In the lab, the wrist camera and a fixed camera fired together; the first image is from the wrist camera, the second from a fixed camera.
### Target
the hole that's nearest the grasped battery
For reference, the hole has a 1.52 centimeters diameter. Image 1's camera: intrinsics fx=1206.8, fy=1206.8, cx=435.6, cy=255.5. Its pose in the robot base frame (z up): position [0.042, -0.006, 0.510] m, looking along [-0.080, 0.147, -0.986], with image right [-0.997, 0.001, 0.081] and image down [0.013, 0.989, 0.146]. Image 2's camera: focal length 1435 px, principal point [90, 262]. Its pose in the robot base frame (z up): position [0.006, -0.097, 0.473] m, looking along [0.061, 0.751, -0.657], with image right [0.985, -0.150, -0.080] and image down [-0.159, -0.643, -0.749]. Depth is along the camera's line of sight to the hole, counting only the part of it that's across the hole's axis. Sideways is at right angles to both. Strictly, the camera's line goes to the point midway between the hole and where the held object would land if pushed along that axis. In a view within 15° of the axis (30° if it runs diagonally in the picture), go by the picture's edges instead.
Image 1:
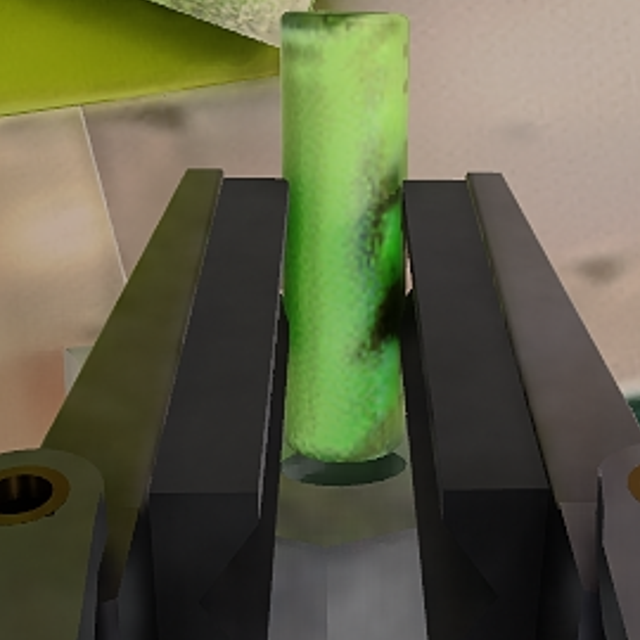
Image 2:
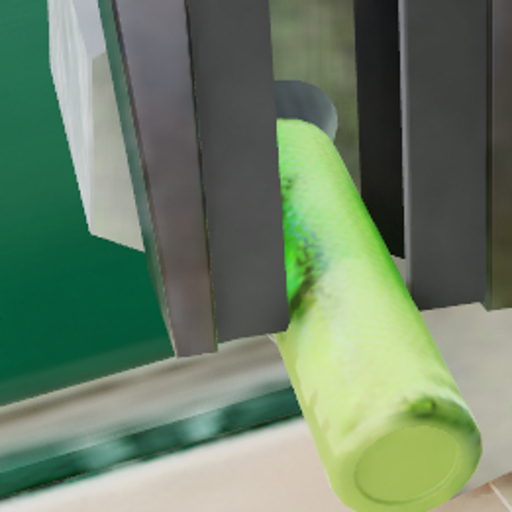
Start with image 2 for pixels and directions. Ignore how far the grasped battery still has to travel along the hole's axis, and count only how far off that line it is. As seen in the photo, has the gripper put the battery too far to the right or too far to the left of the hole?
It has put it too far to the left.

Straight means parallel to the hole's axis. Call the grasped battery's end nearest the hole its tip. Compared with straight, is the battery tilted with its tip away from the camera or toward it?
It's tilted with its tip away from the camera.

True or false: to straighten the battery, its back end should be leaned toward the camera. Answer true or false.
false

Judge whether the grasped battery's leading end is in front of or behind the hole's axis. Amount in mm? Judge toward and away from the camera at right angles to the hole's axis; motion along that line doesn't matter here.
3.8 mm behind

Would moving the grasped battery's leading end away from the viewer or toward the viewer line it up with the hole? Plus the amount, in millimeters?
3.8 mm toward
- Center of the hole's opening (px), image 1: [343, 464]
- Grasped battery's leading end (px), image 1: [344, 441]
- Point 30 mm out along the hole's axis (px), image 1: [339, 217]
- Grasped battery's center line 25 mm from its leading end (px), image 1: [344, 243]
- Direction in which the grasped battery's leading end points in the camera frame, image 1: [-0.02, 0.98, 0.22]
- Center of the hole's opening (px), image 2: [275, 133]
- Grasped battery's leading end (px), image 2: [277, 168]
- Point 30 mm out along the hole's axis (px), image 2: [346, 297]
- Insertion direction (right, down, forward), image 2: [-0.15, -0.64, 0.75]
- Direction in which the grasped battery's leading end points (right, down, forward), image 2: [-0.13, -0.59, 0.80]
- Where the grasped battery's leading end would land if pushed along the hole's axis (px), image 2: [273, 160]
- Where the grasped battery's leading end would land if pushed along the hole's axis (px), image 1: [344, 454]
